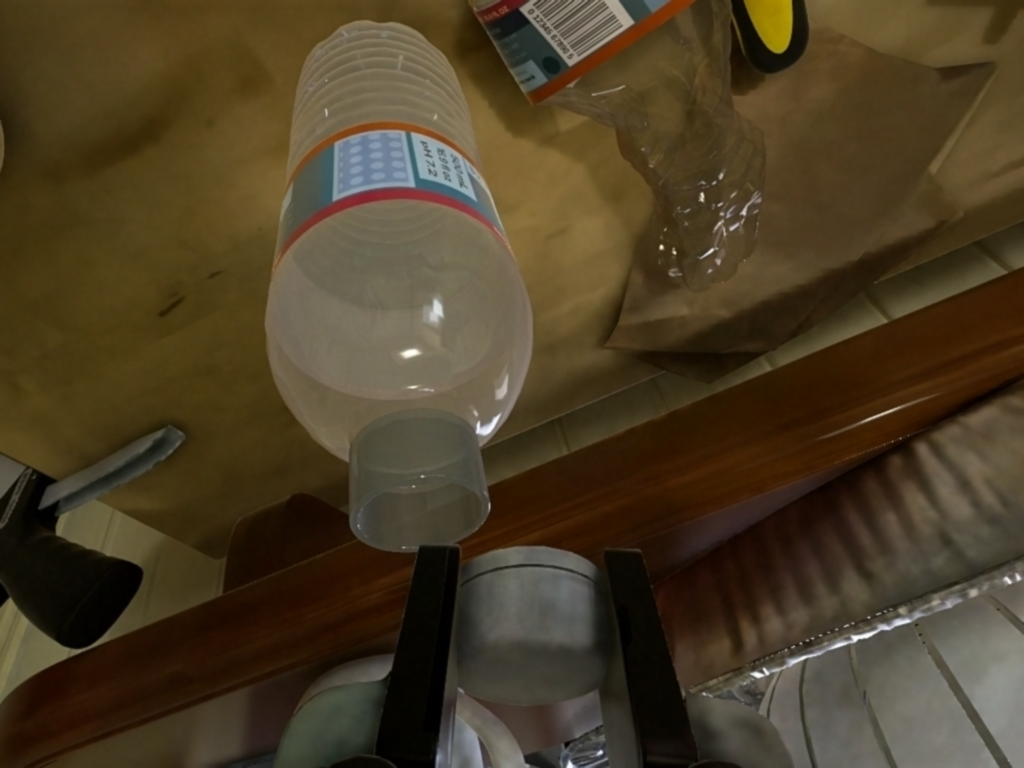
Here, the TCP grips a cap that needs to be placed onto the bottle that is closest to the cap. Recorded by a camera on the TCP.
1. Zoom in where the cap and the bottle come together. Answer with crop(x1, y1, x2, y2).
crop(250, 298, 720, 768)
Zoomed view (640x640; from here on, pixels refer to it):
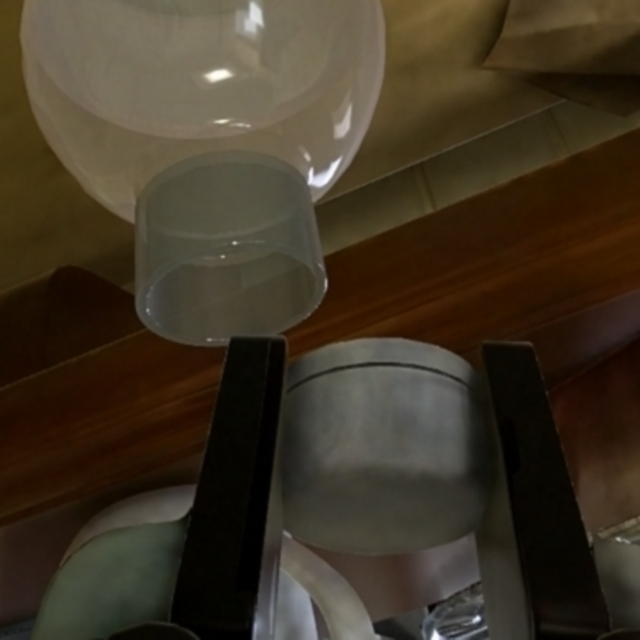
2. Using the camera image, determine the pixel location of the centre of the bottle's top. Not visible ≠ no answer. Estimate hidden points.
(233, 299)
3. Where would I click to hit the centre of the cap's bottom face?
(378, 393)
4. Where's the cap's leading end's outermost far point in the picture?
(379, 443)
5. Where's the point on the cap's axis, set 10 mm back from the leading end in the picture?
(380, 470)
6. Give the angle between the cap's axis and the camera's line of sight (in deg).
60
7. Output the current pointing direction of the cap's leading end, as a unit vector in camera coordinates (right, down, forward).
[-0.01, -0.67, 0.75]
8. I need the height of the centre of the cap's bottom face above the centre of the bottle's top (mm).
15.6
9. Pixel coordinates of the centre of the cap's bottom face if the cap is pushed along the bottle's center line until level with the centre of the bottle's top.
(356, 289)
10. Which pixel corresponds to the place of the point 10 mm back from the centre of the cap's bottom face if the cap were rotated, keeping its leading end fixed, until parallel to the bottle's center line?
(395, 471)
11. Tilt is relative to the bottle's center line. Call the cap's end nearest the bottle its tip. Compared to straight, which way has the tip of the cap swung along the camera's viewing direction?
Away from the camera
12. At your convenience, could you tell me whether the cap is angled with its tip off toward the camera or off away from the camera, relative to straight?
Away
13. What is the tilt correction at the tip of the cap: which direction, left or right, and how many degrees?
Left, 10°
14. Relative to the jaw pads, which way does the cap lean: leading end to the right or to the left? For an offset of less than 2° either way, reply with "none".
none
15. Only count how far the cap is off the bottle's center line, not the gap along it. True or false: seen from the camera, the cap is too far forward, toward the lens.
False
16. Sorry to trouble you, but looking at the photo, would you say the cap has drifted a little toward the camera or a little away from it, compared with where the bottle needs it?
away
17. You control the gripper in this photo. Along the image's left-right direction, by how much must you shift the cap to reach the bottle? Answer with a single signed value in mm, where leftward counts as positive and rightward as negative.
+16.9 mm
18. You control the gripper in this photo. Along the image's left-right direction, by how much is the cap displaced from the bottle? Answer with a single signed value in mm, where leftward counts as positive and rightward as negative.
-16.9 mm
